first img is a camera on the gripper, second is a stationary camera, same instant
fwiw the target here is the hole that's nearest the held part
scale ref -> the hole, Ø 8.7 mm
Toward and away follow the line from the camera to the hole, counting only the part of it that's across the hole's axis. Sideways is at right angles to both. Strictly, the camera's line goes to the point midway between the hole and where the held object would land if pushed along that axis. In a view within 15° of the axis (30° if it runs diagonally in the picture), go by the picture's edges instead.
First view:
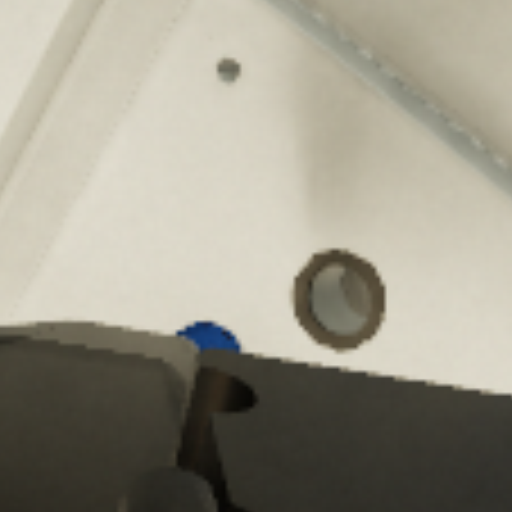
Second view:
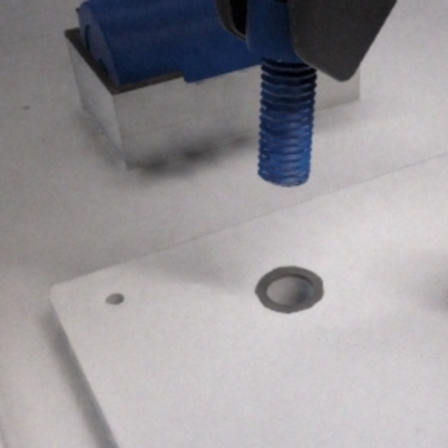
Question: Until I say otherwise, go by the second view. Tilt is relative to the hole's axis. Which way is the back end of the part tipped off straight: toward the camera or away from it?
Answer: The back end is tipped away from the camera.
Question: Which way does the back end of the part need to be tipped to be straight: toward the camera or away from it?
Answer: The back end needs to be tipped toward the camera.
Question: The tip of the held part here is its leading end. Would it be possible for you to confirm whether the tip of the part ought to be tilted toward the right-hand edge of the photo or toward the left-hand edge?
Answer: It ought to be tilted toward the right-hand edge.
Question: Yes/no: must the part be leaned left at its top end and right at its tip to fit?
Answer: yes
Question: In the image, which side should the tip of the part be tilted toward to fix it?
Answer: Right
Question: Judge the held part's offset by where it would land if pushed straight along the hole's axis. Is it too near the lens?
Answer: Yes
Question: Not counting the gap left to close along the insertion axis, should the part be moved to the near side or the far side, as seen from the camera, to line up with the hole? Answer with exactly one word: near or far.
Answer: far
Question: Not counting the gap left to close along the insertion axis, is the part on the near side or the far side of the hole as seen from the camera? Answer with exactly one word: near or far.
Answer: near
